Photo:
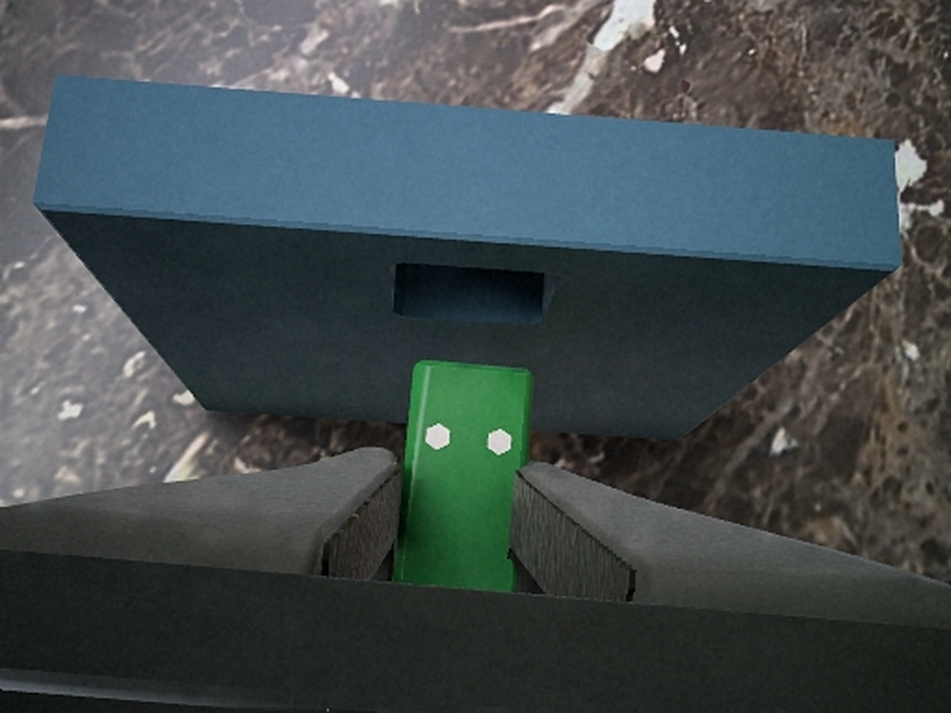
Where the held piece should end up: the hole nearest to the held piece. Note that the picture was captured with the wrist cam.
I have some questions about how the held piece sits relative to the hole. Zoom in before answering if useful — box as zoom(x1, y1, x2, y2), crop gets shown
zoom(290, 220, 710, 640)
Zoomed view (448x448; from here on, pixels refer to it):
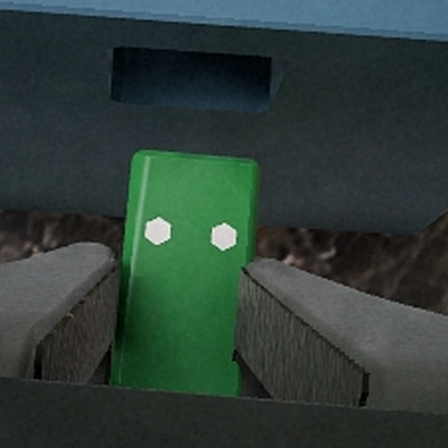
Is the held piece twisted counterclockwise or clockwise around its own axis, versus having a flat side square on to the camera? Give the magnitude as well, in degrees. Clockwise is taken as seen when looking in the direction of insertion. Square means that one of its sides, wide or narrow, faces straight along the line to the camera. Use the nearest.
Clockwise, 1°
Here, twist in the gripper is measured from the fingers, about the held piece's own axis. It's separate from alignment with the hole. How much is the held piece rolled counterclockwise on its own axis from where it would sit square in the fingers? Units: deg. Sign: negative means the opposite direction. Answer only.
0
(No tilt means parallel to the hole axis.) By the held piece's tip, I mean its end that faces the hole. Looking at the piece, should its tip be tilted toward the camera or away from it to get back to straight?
away
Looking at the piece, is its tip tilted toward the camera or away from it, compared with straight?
toward
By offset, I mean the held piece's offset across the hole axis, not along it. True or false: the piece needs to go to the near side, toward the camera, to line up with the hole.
True
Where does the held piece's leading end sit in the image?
(194, 166)
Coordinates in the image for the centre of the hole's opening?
(194, 81)
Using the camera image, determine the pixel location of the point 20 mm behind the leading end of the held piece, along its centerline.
(180, 343)
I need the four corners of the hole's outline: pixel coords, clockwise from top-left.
(107, 45), (290, 58), (268, 113), (109, 102)
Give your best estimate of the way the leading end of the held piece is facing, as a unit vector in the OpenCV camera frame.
[0.08, -0.97, 0.25]
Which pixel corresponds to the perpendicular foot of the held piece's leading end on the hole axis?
(189, 159)
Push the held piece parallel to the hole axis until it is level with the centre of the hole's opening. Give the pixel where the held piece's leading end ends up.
(199, 90)
